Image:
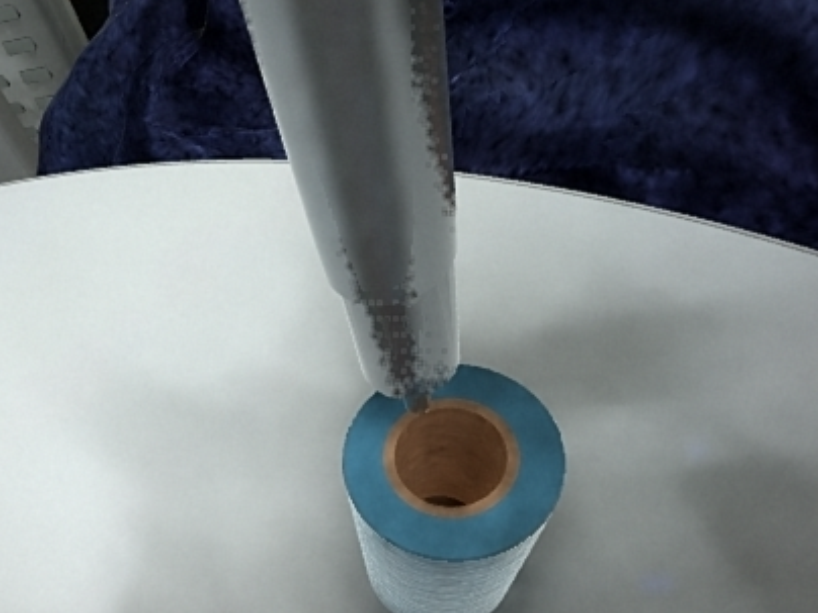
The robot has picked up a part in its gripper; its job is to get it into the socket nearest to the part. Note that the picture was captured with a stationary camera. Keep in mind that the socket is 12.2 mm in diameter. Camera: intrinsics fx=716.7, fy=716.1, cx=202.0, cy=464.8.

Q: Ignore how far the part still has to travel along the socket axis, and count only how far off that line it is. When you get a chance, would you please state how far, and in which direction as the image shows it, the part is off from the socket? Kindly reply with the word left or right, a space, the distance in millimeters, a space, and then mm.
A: left 3.7 mm
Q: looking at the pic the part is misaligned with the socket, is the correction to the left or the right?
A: to the right
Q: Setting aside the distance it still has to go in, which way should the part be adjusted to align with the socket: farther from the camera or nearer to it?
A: Nearer
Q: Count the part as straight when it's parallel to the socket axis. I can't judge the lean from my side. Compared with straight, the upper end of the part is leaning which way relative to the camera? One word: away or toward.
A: away
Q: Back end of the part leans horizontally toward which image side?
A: Left
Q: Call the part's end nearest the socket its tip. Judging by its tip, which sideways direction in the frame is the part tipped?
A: Right
